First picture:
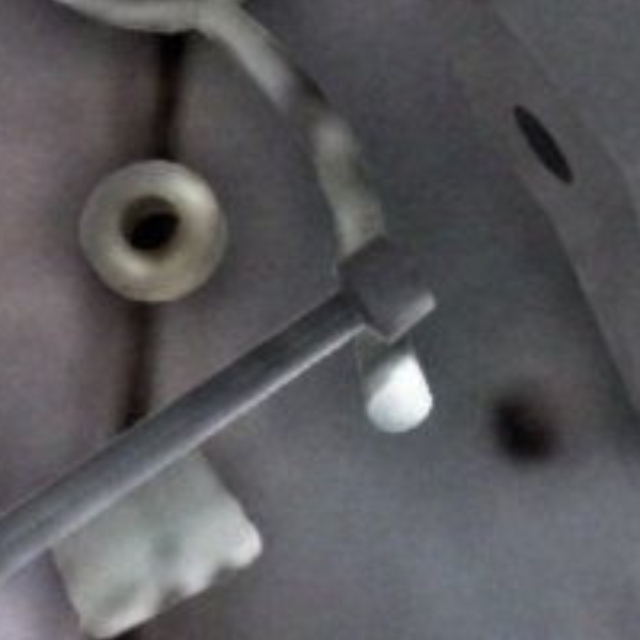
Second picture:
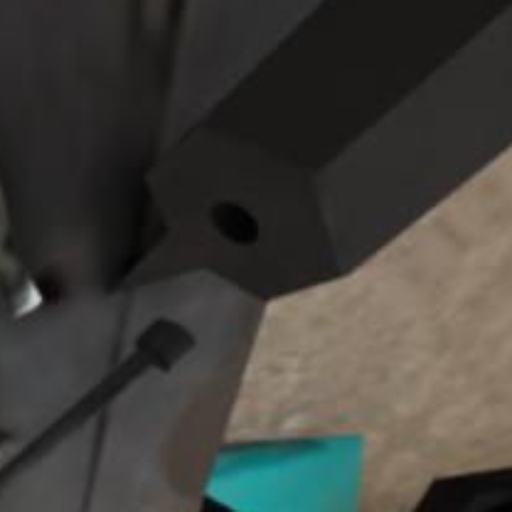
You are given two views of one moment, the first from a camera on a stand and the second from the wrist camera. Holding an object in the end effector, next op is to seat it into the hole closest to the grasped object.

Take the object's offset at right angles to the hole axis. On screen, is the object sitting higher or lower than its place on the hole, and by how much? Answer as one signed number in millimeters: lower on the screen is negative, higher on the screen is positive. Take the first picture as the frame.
-2.0 mm

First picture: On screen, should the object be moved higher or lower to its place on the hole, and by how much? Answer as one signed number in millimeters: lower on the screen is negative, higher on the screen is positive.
+2.0 mm

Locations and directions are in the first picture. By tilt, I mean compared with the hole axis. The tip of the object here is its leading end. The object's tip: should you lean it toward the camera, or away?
toward

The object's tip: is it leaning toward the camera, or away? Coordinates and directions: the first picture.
away

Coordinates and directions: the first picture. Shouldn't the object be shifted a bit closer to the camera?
No

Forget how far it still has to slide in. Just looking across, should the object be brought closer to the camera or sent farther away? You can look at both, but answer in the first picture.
farther away

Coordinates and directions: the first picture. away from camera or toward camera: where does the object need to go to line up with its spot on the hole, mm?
away from camera, 7.3 mm
